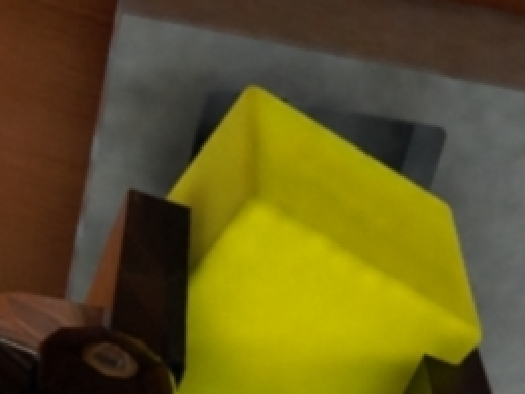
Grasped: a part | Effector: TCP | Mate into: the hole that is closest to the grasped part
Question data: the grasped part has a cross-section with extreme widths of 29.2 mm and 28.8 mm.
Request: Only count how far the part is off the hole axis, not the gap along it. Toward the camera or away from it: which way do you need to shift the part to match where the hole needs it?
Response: Away

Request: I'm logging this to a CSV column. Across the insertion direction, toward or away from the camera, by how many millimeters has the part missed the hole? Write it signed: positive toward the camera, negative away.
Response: 2.4

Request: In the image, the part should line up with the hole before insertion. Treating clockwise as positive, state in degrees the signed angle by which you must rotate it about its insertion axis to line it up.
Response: -22°

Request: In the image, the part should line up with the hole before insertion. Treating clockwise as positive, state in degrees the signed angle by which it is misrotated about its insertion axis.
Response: +22°

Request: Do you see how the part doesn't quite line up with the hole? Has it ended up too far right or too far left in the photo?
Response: It's ended up too far left.

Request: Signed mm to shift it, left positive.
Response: -2.3 mm

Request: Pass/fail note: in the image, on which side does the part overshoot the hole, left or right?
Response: Left

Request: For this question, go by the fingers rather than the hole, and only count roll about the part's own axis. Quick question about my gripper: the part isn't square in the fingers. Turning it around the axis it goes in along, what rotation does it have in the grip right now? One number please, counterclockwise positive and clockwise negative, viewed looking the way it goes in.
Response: -13°

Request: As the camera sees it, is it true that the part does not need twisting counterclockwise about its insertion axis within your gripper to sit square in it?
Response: No
